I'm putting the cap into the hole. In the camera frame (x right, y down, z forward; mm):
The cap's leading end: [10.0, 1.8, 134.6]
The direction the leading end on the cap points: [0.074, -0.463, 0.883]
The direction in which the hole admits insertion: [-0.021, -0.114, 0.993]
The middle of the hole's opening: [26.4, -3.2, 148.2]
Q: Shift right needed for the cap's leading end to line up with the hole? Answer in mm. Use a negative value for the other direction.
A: 16.7

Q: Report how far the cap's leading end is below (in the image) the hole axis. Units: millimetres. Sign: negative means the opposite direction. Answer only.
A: 3.4

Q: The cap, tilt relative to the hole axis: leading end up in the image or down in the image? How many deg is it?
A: up, 21°

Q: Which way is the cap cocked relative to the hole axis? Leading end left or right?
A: right
